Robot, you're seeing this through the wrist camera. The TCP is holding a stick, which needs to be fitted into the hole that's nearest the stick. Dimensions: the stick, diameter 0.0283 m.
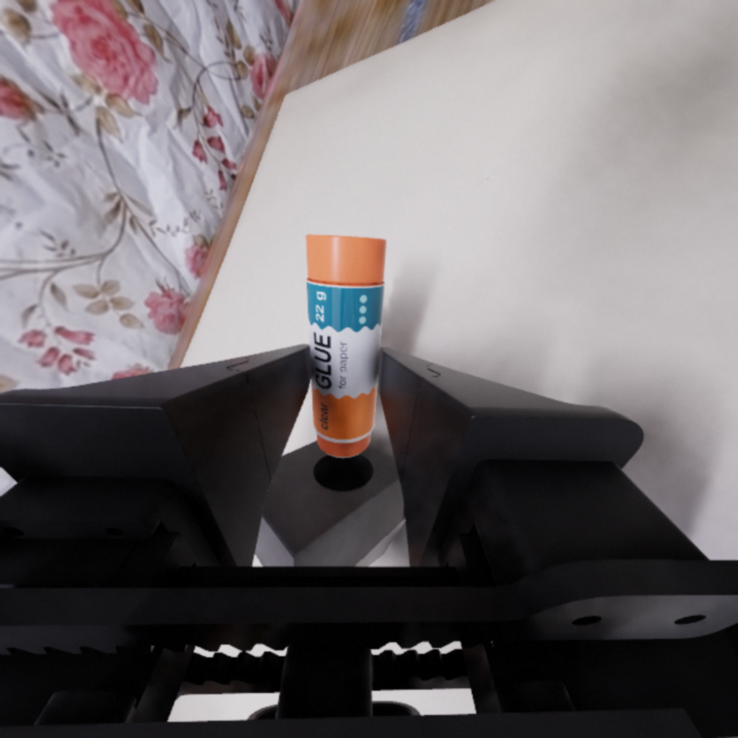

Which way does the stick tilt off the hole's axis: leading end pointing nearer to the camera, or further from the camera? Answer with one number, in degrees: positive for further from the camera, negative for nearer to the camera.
+8
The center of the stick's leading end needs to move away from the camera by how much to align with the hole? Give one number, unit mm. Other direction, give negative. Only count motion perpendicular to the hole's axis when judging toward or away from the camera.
-2
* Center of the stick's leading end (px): [343, 441]
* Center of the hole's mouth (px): [343, 469]
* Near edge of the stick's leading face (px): [343, 459]
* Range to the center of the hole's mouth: 14.0 cm
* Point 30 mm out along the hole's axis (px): [344, 414]
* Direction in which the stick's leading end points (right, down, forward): [-0.05, 0.90, 0.43]
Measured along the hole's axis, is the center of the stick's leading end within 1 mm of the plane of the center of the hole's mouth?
No
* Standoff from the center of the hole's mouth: 14 mm
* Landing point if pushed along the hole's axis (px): [343, 466]
